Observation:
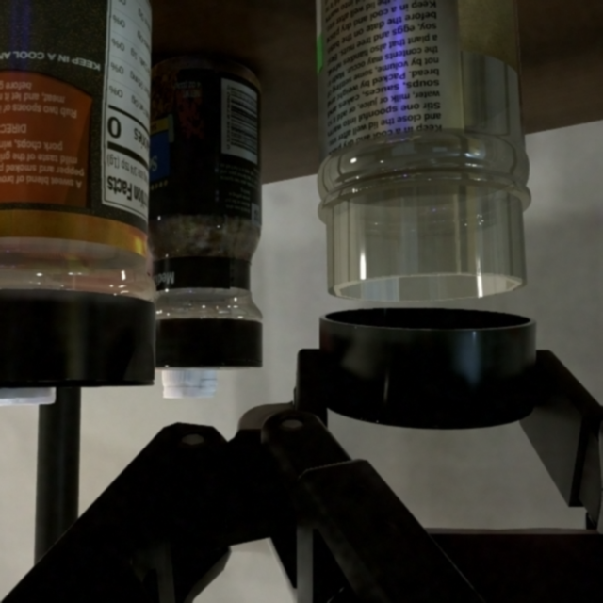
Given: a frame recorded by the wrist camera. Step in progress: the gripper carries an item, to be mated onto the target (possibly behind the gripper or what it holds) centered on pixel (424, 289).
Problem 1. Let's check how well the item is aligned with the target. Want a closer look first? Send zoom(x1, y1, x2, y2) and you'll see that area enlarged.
zoom(210, 120, 570, 480)
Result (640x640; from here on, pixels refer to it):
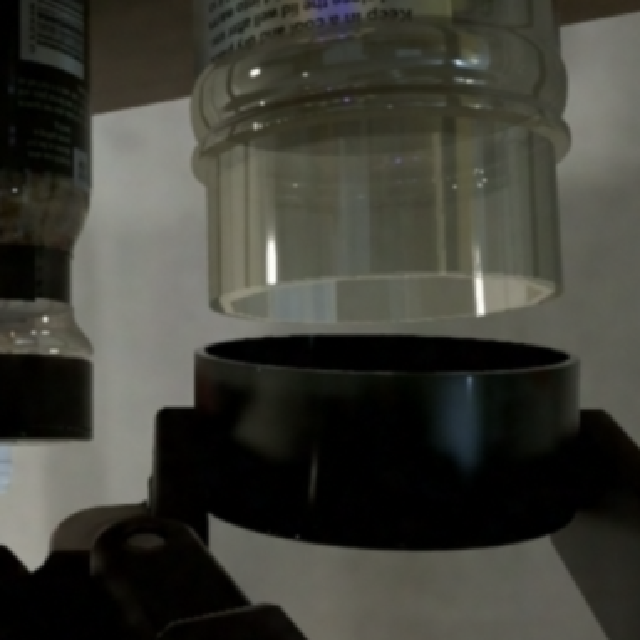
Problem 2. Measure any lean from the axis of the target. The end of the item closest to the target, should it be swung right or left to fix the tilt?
It should be swung left.
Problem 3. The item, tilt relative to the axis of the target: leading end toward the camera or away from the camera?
Toward
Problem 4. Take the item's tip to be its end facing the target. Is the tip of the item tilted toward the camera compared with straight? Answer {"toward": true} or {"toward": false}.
{"toward": true}
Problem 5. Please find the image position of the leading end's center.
(381, 350)
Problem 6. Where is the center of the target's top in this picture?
(381, 302)
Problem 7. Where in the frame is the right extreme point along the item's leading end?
(578, 354)
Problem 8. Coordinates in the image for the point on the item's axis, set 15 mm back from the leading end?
(379, 453)
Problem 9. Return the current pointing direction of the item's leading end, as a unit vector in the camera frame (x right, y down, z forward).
[0.00, -1.00, -0.08]
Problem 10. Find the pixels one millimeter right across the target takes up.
6.9
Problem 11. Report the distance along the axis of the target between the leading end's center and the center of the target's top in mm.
7 mm
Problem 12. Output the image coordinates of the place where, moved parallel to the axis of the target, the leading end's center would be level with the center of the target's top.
(379, 300)
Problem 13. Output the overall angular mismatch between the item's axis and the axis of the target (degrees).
12.1°
